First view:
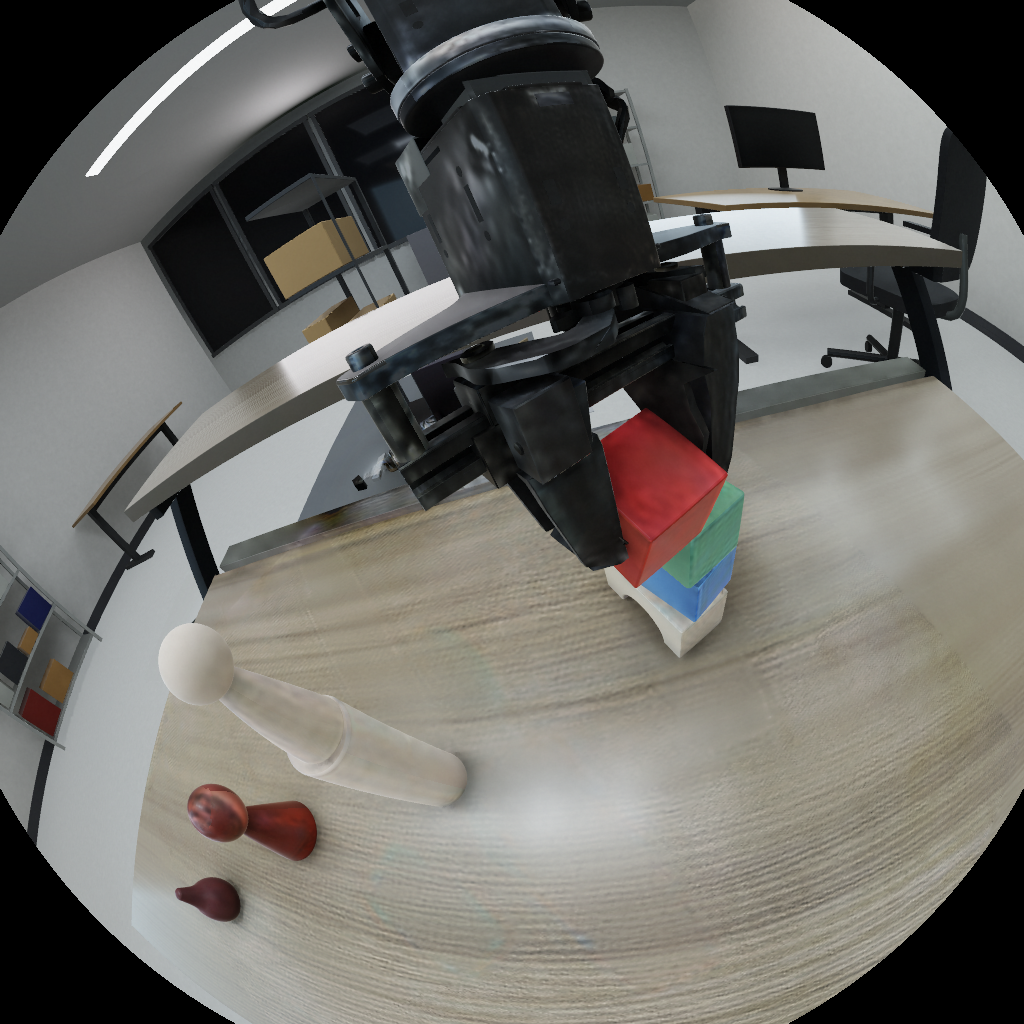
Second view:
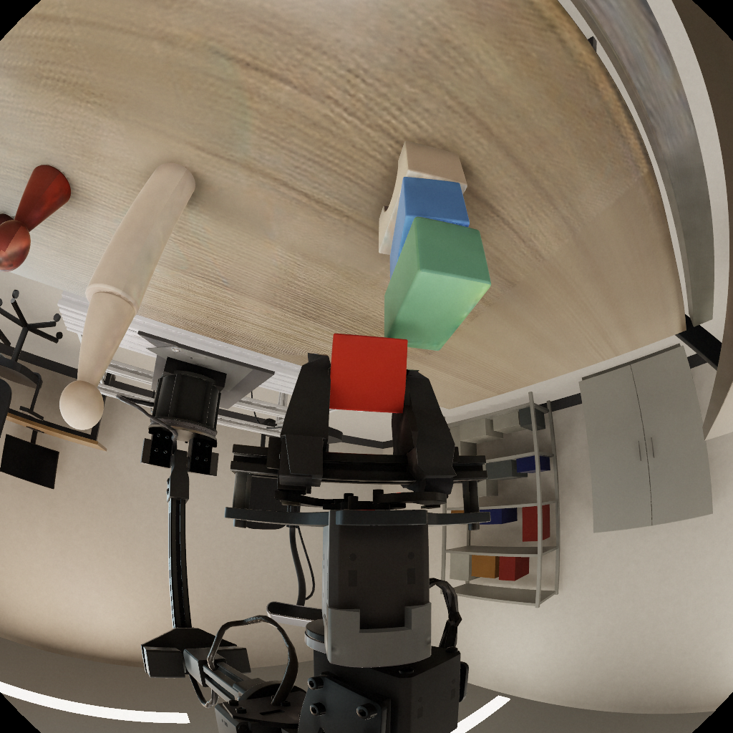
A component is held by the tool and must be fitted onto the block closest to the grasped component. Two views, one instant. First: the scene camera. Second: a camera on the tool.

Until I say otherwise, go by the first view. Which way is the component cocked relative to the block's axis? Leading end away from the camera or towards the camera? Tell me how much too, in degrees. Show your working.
If it were straight, the component would be seen about 41° from end-on
It's seen about 30° from end-on
Its back end leans 41 - 30 = 11° towards the camera, so its leading end points away from the camera
Answer: 11 deg away

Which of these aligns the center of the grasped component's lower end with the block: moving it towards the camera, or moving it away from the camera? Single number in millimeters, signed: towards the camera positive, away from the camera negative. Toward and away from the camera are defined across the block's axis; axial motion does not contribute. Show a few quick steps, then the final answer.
The first view: leading end at (638, 526), block at (658, 475)
The second view: leading end at (366, 342), block at (431, 319)
Let g be the gap along the axis, d the offset away from the first view's camera, and s the offset to the right in the first view
s ≈ -8.6 mm
In the first view it looks -14.7 mm out along the axis: 0.73 g + 0.68 d + 0.03 s = -14.7
In the second view it looks 8.3 mm out along the axis: 0.86 g - 0.25 d + 0.45 s = 8.3
Solving: g = 6.1 mm, d = -27.8 mm
Answer: -27.8

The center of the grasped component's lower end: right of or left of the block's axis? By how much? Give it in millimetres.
8.6 mm left

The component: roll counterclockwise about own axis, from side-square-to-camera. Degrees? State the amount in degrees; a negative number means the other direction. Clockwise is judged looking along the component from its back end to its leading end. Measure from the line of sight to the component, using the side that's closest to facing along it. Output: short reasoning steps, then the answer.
Across its leading end, its midline runs from (605, 495) to (672, 558)
Square to the camera, that would run from (592, 515) to (684, 536)
So it's rolled about 34° clockwise
Answer: -34

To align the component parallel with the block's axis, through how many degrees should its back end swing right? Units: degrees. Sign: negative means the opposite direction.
-11

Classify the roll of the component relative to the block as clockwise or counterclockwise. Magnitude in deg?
2 deg counterclockwise

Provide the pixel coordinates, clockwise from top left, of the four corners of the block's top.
(579, 462), (632, 426), (746, 491), (691, 542)

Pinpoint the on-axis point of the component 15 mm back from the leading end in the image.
(644, 499)

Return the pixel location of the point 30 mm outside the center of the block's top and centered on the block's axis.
(650, 405)

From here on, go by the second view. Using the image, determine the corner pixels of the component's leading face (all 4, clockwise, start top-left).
(333, 332), (407, 339), (393, 351), (332, 345)

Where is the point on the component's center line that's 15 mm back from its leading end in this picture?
(364, 376)

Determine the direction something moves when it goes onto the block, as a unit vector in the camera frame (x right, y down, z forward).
[0.03, -0.92, 0.39]

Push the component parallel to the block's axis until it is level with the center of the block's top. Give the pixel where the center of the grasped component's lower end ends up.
(367, 330)

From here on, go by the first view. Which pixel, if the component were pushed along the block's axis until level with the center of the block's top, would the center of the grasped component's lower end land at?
(640, 538)
